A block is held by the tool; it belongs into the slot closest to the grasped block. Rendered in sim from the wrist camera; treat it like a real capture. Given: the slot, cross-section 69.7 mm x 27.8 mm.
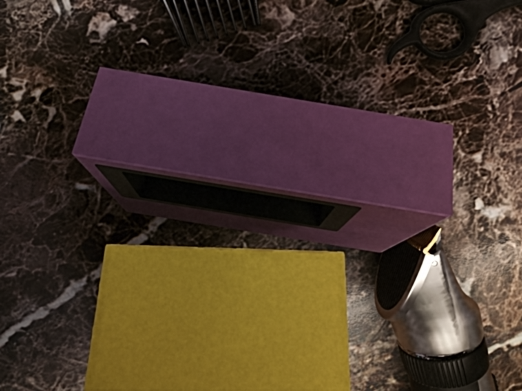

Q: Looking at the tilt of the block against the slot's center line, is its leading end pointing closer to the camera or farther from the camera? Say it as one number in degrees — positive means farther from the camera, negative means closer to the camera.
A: 1
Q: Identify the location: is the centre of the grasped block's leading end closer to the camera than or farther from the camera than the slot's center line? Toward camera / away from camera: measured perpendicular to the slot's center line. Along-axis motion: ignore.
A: closer
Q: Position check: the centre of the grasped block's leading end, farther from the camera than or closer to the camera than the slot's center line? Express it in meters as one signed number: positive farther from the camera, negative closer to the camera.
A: -0.0093
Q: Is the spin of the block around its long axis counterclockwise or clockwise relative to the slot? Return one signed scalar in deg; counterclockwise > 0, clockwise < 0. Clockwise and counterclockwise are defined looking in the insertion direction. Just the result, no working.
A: 0
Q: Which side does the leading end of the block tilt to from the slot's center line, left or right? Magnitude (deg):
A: left, 7°
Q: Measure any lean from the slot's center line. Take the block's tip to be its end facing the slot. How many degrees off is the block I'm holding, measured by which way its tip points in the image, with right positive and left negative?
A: -7°
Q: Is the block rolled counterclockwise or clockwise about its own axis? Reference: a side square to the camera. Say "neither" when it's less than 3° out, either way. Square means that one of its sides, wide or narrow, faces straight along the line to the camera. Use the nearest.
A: neither
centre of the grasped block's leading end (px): [227, 255]
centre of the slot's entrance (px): [229, 201]
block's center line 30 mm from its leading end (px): [222, 356]
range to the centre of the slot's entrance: 14.5 cm
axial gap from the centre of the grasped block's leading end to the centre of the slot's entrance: 0.0203 m
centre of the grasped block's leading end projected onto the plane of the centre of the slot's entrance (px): [238, 194]
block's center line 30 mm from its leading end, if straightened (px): [209, 355]
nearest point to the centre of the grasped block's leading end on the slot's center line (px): [218, 258]
